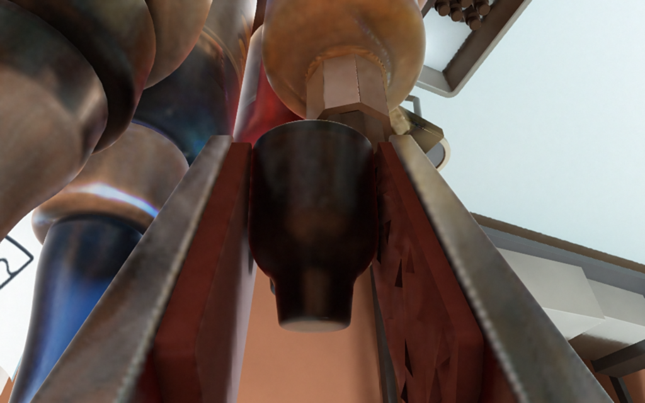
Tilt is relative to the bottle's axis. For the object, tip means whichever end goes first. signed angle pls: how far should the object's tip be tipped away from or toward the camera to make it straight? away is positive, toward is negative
+14°
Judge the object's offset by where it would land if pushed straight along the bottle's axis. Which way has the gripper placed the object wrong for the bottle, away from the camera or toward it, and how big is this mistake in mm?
Toward the camera, 1 mm.
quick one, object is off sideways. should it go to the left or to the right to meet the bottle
to the right
